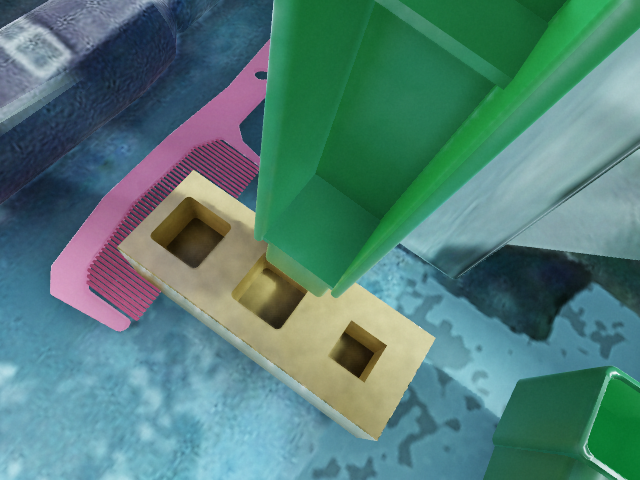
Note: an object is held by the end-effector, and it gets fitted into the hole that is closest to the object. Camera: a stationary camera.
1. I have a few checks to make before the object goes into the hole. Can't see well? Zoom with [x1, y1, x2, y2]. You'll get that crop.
[140, 70, 490, 420]
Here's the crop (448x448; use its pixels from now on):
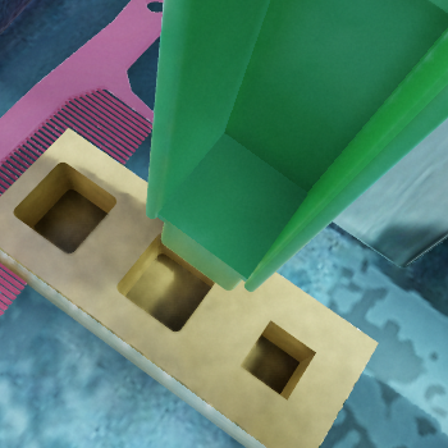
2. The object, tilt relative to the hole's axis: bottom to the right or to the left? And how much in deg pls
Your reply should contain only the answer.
3° left
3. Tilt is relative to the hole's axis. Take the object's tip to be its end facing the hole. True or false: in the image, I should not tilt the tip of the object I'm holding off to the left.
True
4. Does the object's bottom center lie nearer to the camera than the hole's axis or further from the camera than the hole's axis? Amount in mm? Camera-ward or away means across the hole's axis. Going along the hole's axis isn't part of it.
4.2 mm further
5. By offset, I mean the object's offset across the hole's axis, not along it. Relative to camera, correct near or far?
Near
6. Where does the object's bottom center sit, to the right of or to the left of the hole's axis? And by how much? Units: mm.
8.3 mm right
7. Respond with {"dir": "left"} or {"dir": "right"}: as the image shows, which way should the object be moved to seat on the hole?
{"dir": "left"}
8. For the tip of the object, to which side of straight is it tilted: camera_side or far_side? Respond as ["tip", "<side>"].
["tip", "far_side"]
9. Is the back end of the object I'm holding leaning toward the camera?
Yes.
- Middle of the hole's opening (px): [169, 280]
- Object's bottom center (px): [219, 234]
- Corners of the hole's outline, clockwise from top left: [161, 230], [222, 273], [177, 334], [113, 288]
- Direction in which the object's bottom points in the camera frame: [-0.17, 0.31, 0.94]
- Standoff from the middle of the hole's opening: 23.1 mm
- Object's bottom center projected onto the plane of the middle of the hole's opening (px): [208, 269]
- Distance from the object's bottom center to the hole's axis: 9.3 mm
